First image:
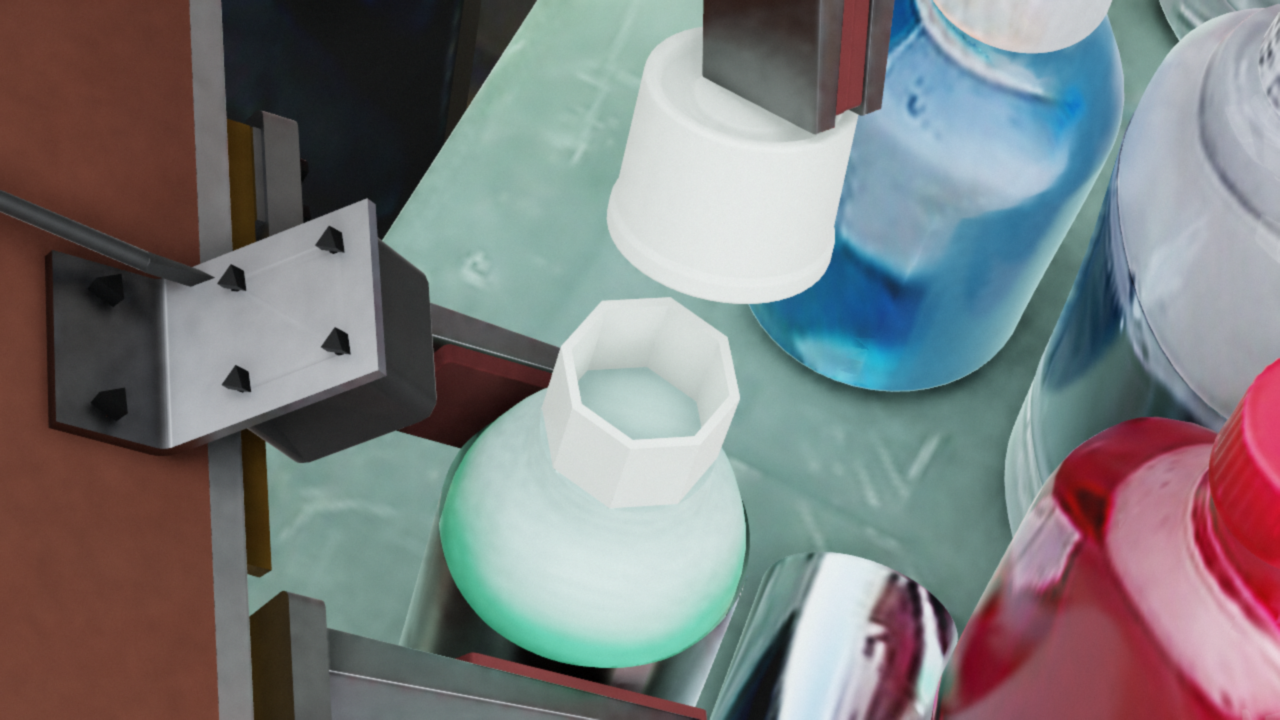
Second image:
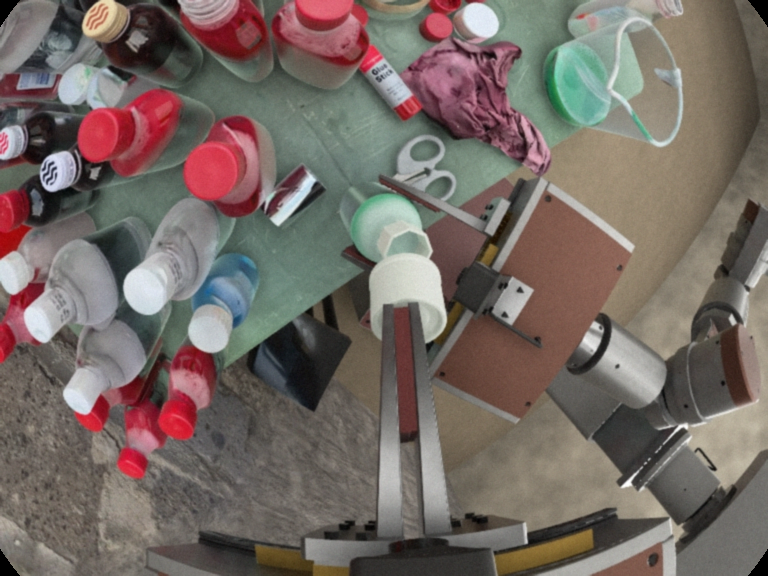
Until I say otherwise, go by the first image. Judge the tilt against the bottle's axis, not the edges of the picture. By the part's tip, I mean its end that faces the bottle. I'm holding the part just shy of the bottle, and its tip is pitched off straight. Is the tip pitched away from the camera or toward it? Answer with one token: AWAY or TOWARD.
TOWARD
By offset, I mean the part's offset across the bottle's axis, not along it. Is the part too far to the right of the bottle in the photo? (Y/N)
Y
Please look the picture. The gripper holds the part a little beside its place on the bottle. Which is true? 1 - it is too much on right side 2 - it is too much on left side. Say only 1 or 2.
1
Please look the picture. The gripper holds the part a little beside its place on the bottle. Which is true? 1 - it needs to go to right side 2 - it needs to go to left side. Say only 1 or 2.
2
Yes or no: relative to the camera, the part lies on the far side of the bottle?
Yes
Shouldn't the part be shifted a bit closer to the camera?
Yes
